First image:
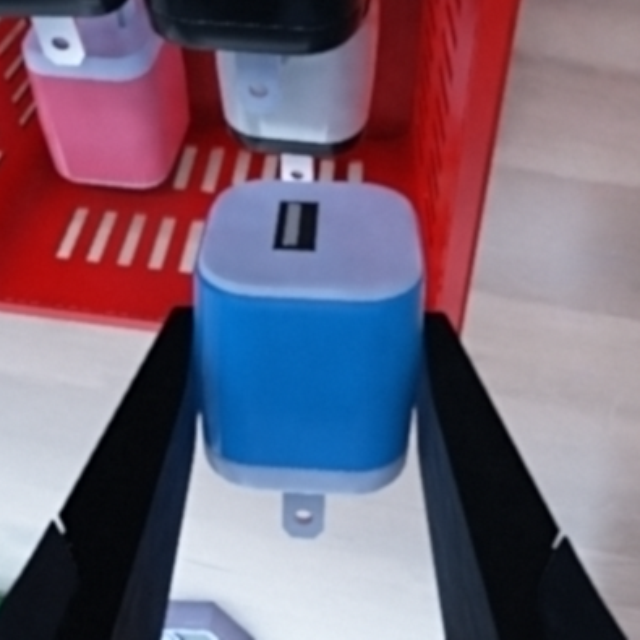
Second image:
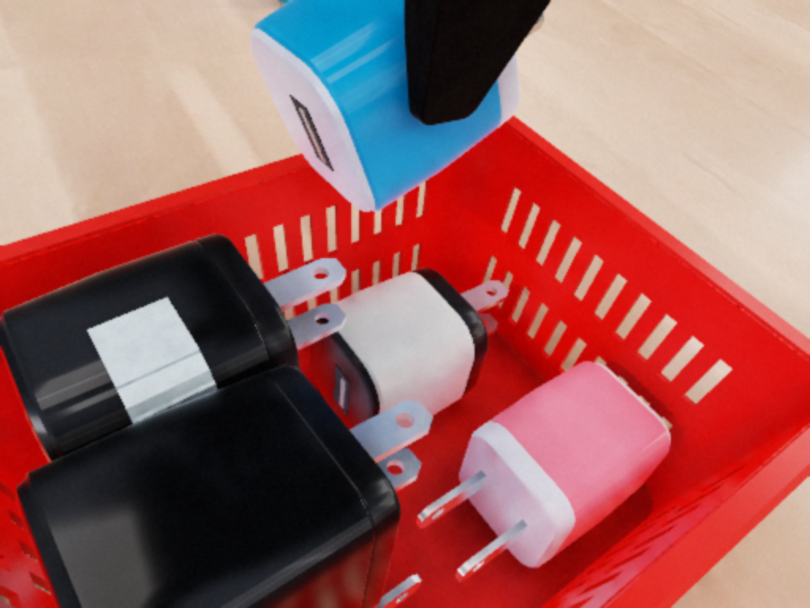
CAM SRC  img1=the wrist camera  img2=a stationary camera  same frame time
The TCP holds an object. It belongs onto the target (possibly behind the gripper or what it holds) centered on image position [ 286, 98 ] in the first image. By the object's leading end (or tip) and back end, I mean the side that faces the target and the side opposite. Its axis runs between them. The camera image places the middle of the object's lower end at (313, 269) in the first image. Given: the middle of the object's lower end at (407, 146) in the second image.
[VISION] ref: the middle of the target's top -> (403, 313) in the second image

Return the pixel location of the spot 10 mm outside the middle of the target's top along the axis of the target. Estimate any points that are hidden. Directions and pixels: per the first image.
(277, 135)
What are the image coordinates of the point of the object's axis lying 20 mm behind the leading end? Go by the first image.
(307, 350)
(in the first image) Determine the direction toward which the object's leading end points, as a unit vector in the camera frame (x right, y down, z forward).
[0.08, -0.47, 0.88]
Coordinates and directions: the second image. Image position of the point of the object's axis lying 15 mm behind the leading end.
(389, 79)
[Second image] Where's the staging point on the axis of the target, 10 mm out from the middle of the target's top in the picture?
(408, 281)
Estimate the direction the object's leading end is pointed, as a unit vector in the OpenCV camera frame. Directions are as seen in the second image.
[0.20, 0.59, 0.78]
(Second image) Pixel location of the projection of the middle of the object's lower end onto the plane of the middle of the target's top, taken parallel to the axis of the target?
(390, 277)
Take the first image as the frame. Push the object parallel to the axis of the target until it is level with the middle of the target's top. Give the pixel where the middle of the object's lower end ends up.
(342, 118)
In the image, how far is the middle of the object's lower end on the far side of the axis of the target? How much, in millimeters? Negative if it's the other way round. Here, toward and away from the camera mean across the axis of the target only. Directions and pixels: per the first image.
2
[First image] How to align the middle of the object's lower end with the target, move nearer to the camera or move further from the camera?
Nearer
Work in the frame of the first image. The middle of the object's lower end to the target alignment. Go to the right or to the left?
Left
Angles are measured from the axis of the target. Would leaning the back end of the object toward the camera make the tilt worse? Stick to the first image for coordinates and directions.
Yes
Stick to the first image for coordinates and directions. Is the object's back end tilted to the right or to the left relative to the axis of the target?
Right
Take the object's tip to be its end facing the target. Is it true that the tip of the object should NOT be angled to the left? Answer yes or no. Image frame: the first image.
yes
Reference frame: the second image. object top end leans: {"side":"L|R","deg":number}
{"side":"L","deg":17.2}
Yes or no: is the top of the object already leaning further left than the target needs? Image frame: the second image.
yes
